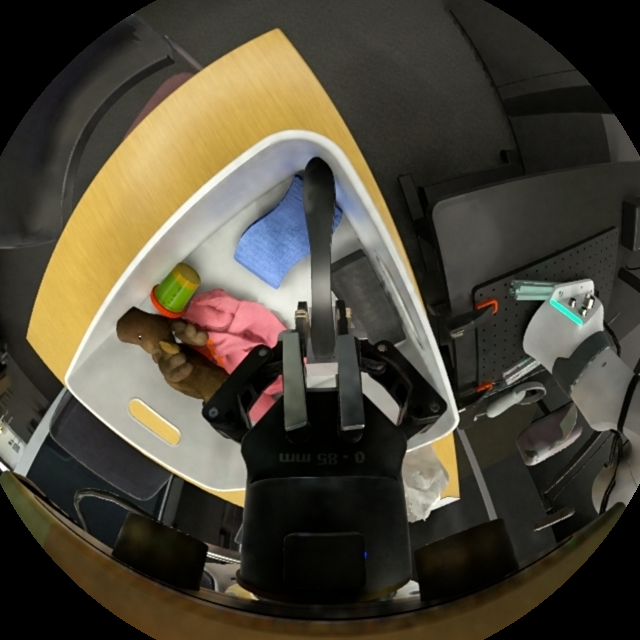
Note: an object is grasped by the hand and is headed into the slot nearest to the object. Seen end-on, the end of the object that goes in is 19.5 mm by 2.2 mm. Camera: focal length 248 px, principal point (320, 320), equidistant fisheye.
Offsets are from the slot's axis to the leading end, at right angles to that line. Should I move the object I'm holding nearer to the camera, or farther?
I should move it farther.

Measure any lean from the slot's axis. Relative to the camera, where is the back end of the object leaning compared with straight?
Toward the camera
